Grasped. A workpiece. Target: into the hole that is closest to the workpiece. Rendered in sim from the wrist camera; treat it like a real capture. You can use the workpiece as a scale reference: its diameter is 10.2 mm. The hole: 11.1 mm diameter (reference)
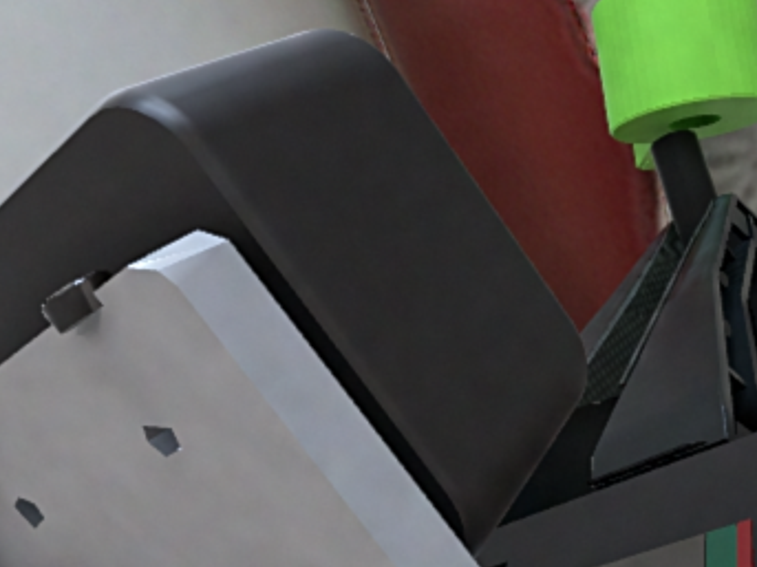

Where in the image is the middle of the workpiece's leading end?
(673, 142)
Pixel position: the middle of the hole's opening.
(694, 122)
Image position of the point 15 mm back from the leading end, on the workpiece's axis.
(695, 207)
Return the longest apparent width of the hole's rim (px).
55 px
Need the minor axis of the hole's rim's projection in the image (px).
12 px
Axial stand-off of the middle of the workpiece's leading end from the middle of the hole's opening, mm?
2.8 mm
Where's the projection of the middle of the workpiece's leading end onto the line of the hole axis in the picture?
(696, 135)
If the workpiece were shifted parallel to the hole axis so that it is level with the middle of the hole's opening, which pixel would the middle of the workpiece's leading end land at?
(671, 129)
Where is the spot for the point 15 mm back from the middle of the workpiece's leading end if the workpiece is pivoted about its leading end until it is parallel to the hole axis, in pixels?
(685, 213)
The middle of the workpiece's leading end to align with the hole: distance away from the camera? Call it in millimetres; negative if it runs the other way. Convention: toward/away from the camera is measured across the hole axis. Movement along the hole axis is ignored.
-2.8
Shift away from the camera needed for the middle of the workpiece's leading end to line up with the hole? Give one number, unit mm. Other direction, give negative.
-2.8
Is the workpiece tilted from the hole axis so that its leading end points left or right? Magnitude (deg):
Left, 8.3°
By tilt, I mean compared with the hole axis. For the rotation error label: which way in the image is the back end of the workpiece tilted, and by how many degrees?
Right, 8.3°
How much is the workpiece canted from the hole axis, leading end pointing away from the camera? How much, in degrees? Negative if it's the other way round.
12.7
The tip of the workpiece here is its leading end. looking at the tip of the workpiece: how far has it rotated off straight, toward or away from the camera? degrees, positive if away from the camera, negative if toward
+12.7°
